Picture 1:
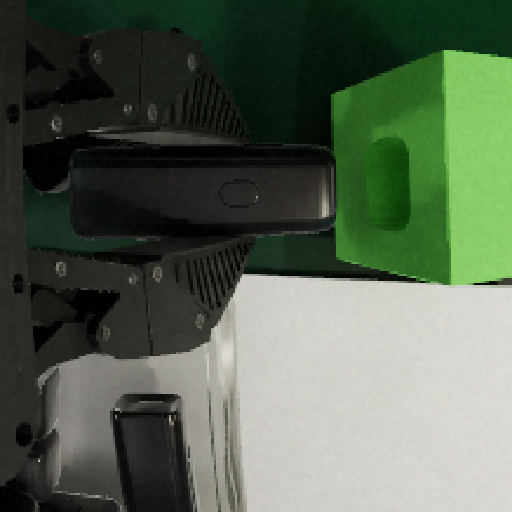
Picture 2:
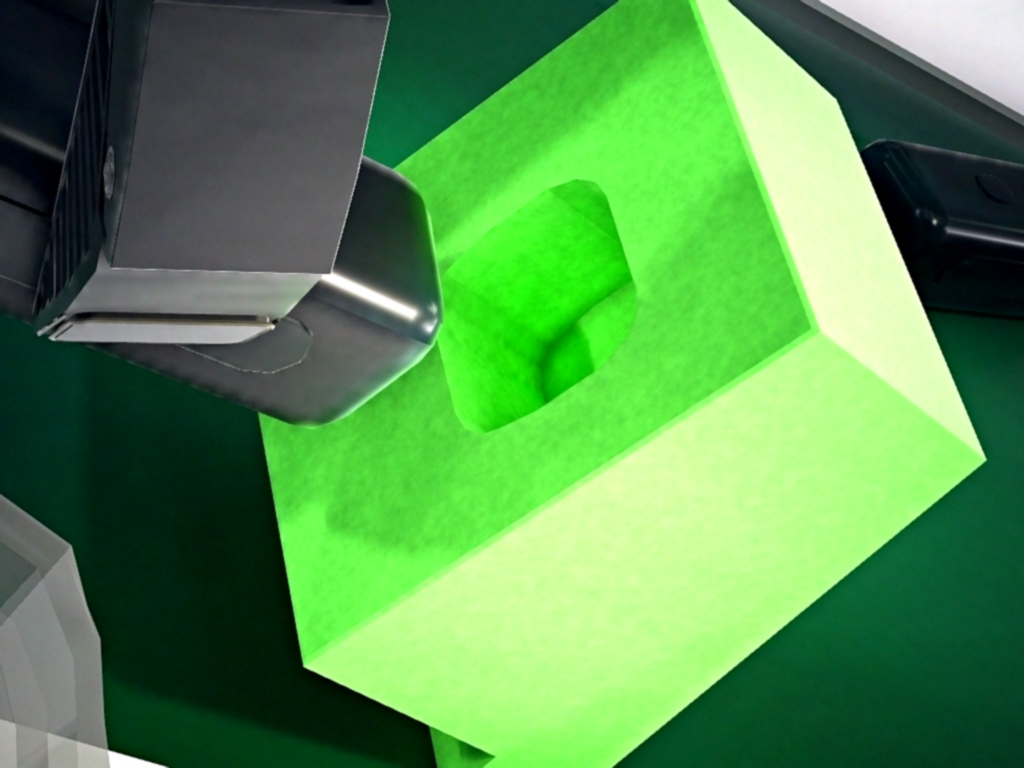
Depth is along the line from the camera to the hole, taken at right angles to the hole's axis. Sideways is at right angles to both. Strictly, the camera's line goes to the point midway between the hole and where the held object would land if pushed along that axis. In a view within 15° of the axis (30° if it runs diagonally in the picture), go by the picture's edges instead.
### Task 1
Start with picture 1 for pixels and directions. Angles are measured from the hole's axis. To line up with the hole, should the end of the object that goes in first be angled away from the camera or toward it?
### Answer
away
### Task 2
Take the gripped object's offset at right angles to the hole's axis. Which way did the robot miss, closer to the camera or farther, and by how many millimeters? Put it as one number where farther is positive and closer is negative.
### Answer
+15.2 mm
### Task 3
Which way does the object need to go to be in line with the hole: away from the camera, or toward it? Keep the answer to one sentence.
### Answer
It needs to go toward the camera.
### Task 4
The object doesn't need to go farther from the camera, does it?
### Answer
No, it doesn't.
